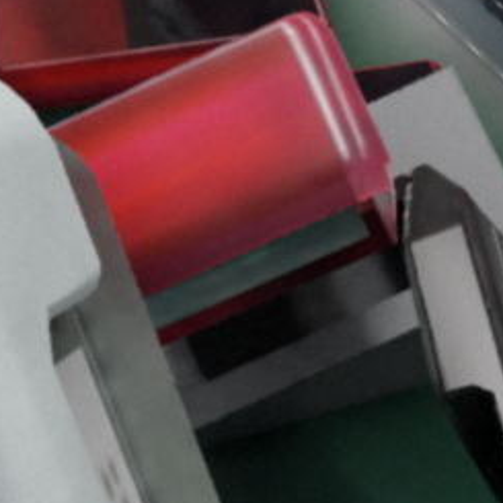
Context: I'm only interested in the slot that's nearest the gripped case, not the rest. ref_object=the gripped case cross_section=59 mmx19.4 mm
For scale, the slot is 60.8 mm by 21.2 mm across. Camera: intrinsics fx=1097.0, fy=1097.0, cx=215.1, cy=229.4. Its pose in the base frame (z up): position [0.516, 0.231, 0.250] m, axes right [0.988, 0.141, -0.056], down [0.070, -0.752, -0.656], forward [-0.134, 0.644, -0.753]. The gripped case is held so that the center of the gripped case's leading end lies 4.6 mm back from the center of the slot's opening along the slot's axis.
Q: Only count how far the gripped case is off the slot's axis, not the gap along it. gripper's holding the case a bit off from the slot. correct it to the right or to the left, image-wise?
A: to the right
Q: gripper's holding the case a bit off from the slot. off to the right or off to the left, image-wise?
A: to the left
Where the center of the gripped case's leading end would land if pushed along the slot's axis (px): (246, 259)
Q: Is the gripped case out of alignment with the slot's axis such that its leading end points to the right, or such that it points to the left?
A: Right
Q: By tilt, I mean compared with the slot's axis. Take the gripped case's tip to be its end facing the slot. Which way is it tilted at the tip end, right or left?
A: right
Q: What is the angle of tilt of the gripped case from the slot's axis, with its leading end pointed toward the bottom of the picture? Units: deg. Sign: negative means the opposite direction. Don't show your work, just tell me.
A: -2
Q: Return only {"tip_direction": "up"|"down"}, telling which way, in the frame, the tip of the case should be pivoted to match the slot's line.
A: {"tip_direction": "down"}
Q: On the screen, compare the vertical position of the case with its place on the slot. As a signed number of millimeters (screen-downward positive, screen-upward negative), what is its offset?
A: -5 mm
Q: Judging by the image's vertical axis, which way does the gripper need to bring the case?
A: Down
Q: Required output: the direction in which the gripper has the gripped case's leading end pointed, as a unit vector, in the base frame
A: [0.04, 0.61, -0.79]
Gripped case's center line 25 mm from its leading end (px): (223, 252)
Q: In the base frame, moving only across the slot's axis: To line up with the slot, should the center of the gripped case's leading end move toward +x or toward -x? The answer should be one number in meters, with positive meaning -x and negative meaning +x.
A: -0.010
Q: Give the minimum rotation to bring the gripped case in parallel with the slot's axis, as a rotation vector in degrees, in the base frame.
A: [-2, 2, 1]
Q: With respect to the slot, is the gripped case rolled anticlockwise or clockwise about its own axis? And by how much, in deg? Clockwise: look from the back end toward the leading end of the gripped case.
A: Clockwise, 1 degree
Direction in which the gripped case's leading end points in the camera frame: [0.17, 0.06, 0.98]
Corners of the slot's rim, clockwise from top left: (137, 298), (410, 170), (457, 266), (180, 394)
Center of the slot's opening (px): (294, 283)
